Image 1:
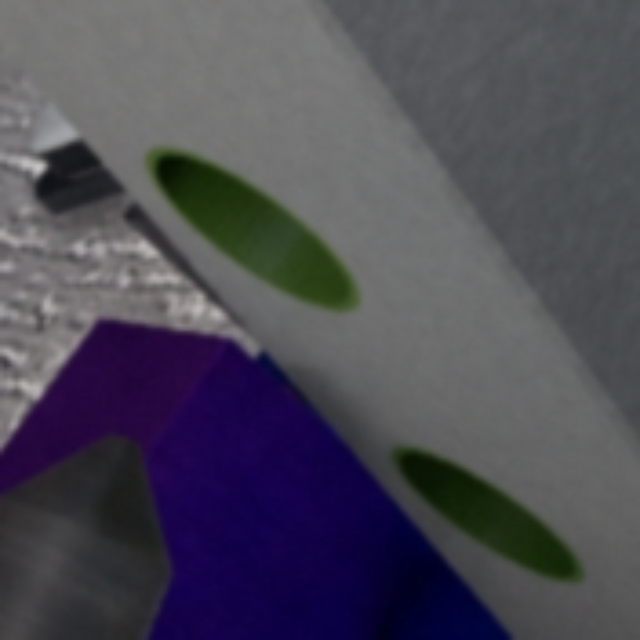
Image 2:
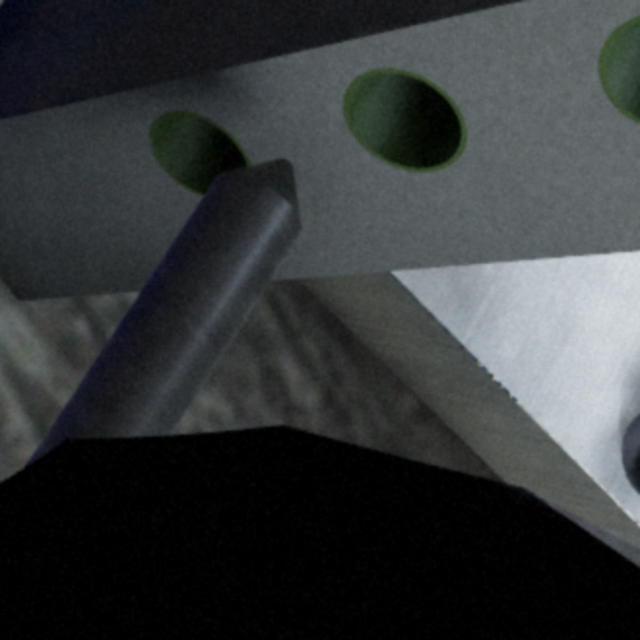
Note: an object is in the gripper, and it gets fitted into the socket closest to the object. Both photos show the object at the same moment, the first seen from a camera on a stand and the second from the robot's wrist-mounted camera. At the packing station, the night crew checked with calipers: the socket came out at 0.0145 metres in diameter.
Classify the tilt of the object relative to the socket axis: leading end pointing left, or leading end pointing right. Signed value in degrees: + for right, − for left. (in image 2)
1
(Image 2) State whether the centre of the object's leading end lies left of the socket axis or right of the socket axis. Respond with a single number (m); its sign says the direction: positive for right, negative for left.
-0.0094
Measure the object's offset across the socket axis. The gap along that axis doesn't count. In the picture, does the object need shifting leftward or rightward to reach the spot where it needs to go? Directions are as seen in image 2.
It needs shifting rightward.
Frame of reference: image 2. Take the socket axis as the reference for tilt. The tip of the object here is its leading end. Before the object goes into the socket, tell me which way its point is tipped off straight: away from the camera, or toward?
Toward
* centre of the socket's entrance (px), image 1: [251, 230]
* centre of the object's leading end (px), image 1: [125, 440]
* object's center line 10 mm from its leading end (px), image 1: [58, 593]
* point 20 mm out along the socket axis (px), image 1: [53, 503]
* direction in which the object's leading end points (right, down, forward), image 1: [0.36, -0.85, 0.39]
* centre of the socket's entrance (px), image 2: [403, 121]
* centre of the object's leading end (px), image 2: [285, 163]
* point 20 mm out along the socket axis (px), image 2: [333, 238]
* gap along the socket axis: 0.0130 m
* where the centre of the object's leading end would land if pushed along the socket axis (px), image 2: [331, 91]
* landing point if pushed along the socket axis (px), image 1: [243, 276]
